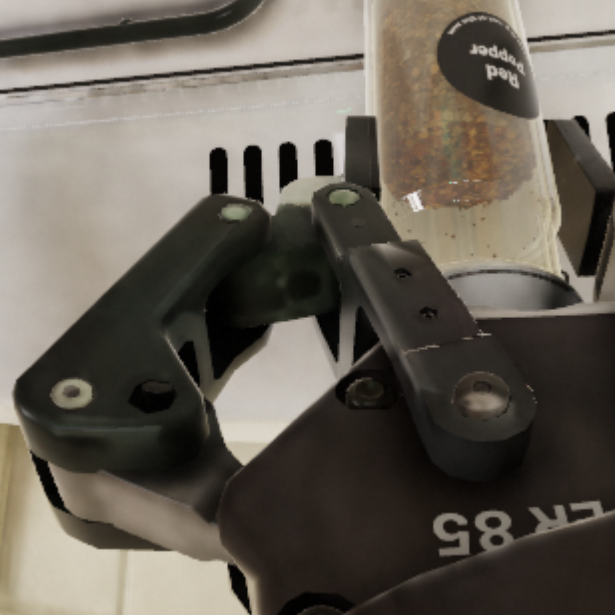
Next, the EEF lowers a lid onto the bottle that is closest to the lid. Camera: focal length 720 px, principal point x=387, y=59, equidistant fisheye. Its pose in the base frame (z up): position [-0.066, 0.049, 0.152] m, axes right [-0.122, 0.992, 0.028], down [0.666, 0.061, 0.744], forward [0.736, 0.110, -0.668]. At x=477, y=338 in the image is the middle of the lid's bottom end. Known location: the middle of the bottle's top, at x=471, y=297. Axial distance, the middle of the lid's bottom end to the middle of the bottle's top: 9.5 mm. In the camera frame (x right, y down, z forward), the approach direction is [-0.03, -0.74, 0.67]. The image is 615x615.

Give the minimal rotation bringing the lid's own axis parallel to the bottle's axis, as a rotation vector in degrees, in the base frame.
[-2, 19, 0]
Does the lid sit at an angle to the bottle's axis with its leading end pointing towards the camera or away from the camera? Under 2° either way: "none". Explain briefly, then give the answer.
If it were straight, the lid would be seen about 71° from end-on
It's seen about 52° from end-on
Its back end leans 71 - 52 = 19° towards the camera, so its leading end points away from the camera
Final answer: away
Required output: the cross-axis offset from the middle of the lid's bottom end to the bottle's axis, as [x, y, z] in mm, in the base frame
[0.0, -0.5, 0.0]
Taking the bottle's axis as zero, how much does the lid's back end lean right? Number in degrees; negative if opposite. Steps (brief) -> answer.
Leading end at x=477, y=338
10 mm back along its center line: x=483, y=377
If it were straight, that would be at x=481, y=384
The difference has a component of 3.0 px right
At about 5.08 px/mm, that's 3.0 / 5.08 = 0.6 mm
Its back end leans asin(0.6 / 10) = 3° that way, so its leading end points left
Final answer: 3
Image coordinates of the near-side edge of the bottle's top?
x=467, y=257
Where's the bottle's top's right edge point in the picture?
x=563, y=286
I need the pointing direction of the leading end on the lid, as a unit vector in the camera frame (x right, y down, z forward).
[-0.04, -0.48, 0.88]
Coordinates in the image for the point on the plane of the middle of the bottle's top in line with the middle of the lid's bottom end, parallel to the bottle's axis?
x=473, y=297
